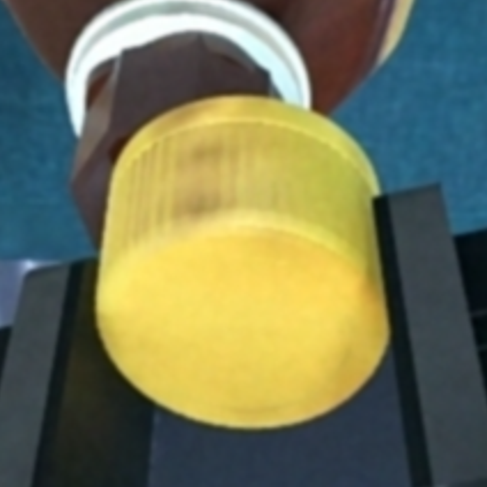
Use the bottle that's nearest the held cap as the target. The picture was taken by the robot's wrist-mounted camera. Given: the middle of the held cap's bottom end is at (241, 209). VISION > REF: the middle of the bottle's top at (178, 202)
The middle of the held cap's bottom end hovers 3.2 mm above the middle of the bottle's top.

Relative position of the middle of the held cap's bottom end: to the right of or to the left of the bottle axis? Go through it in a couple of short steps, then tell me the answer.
Leading end at (241, 209), bottle at (178, 202)
Gap along the axis ≈ 3.2 mm
Pushed straight on, it lands at (242, 190)
Its miss has a component of 63.0 px to the right
Scale that way ≈ 9.01 px/mm
Offset = 63.0 / 9.01 = 7.0 mm
Answer: Right
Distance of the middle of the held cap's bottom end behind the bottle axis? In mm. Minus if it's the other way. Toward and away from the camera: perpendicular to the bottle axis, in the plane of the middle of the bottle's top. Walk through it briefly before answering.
Leading end at (241, 209), bottle at (178, 202)
Gap along the axis ≈ 3.2 mm
Pushed straight on, it lands at (242, 190)
Its miss has a component of 14.9 px toward the viewer
Scale that way ≈ 7.03 px/mm
Offset = 14.9 / 7.03 = 2.1 mm
Answer: -2.1
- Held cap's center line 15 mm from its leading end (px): (239, 306)
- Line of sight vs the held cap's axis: 40°
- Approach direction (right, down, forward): [0.04, -0.67, 0.74]
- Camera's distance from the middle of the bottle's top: 13.3 cm
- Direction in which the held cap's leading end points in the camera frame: [0.04, -0.68, 0.74]
